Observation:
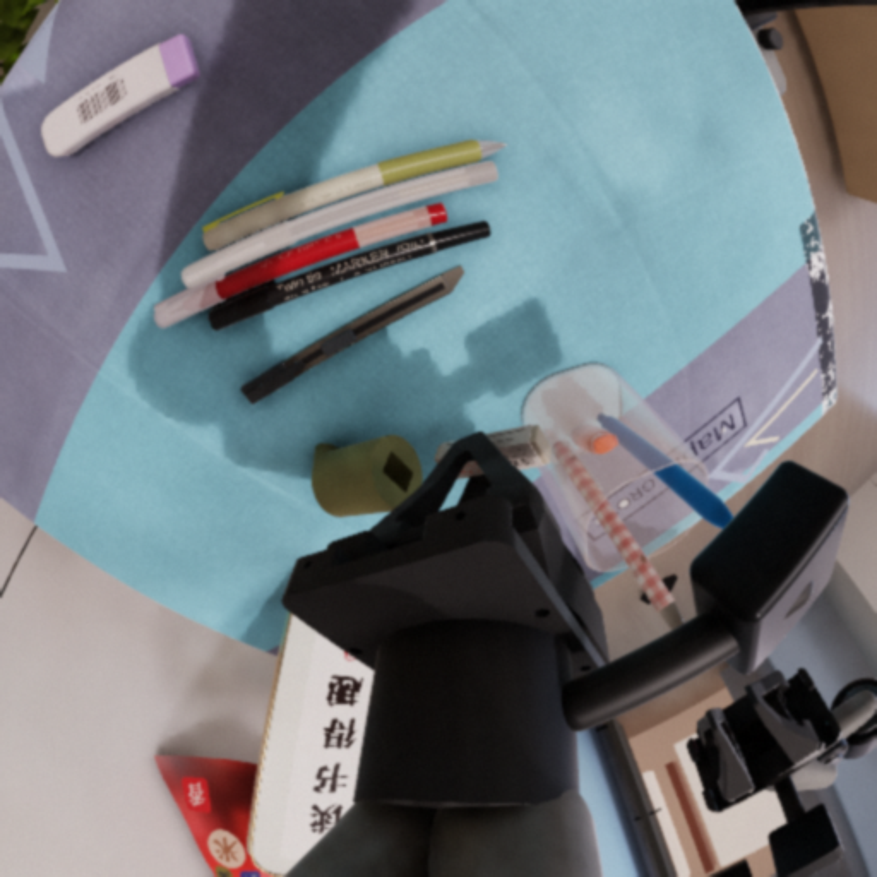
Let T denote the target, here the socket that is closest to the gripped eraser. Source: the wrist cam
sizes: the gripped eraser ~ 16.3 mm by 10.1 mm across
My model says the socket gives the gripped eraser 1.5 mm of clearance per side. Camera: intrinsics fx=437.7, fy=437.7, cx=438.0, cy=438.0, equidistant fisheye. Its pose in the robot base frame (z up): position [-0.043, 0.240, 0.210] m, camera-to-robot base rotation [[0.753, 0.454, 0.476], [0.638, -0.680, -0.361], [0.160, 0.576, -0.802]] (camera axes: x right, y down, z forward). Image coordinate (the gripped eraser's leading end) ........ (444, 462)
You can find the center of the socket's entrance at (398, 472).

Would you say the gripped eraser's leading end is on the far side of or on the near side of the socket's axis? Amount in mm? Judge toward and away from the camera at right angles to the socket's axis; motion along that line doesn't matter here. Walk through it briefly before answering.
Leading end at (444, 462), socket at (398, 472)
Gap along the axis ≈ 26.8 mm
Pushed straight in, it lands at (402, 470)
Its miss has a component of 4.1 px to the far side
Scale that way ≈ 1.29 px/mm
Offset = 4.1 / 1.29 = 3.2 mm
So: Far side, 3.2 mm

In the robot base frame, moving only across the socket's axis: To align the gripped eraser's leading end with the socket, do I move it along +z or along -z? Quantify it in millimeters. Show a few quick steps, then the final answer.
Move toward the bottom of the picture ≈ 0.4 mm, along [0.56, -0.52, 0.64]
Move to the far side ≈ -3.2 mm, along [0.79, 0.12, -0.60]
z: 0.4 × 0.64 + -3.2 × -0.6 = 2.2 mm
So: +z, 2.2 mm

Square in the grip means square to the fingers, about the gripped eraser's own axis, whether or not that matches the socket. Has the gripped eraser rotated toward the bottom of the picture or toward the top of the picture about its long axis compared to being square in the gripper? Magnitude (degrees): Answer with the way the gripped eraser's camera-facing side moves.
Down, 7°

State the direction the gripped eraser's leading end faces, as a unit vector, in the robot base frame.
[-0.26, -0.84, -0.48]

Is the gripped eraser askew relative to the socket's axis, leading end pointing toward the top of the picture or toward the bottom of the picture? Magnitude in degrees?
Up, 1°

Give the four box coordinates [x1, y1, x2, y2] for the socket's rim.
[382, 450, 413, 493]

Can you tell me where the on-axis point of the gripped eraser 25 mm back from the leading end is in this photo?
(490, 454)

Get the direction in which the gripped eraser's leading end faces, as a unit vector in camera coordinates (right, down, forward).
[-0.81, 0.17, 0.57]
